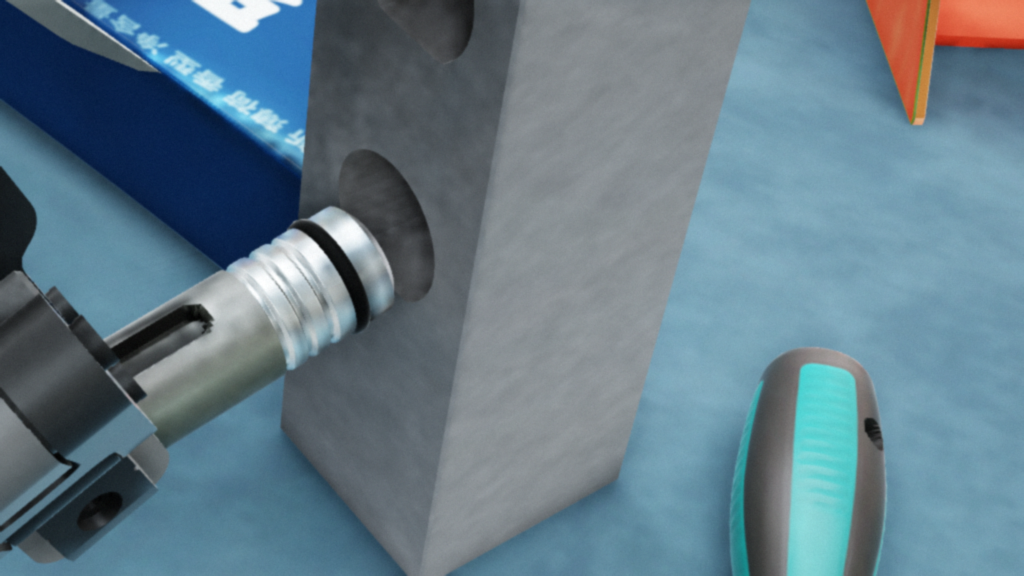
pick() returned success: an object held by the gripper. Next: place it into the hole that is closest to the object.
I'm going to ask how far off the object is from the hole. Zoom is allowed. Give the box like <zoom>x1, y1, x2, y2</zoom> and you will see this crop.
<zoom>50, 20, 560, 530</zoom>
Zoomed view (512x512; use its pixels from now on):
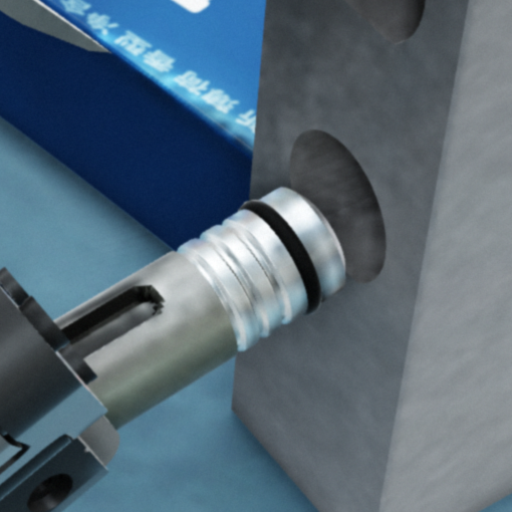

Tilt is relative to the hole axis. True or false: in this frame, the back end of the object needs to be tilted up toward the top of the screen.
True

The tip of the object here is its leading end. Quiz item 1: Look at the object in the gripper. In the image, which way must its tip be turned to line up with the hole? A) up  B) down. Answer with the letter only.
B

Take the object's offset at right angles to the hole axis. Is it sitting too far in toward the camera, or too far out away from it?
Too far out away from it

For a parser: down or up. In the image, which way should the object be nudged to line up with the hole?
up

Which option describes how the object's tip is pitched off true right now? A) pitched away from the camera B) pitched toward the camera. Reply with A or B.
B
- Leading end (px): (317, 234)
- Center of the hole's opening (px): (336, 207)
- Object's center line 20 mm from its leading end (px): (203, 304)
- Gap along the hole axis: 3.0 mm
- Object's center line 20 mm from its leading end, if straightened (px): (201, 285)
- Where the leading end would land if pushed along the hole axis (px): (334, 227)
